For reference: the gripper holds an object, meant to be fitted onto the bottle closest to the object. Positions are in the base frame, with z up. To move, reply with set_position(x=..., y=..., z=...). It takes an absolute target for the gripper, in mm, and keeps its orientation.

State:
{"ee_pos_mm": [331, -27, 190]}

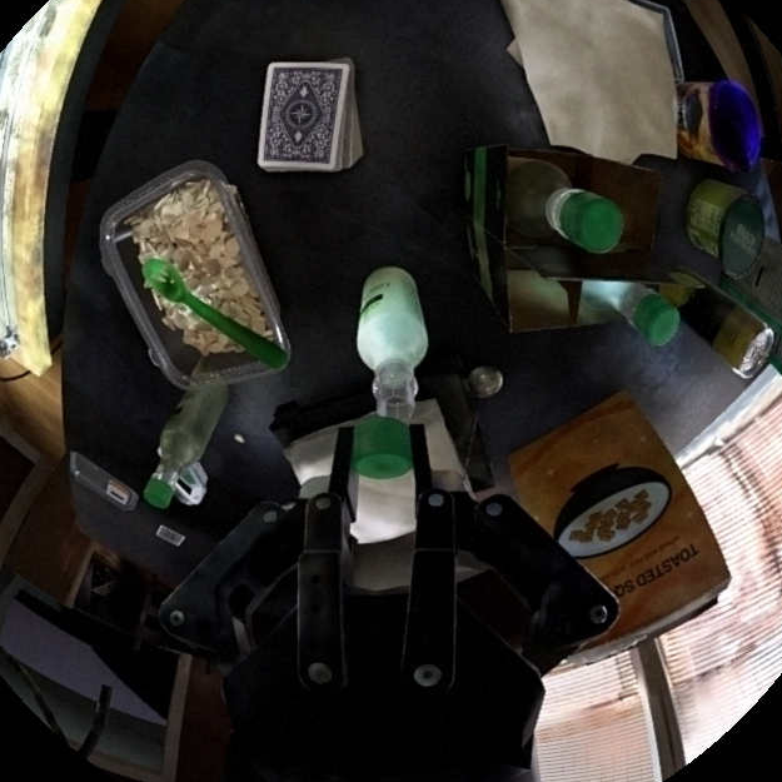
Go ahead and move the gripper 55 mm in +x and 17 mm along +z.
set_position(x=386, y=-27, z=207)
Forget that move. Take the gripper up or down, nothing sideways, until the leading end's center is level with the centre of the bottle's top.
set_position(x=331, y=-27, z=162)
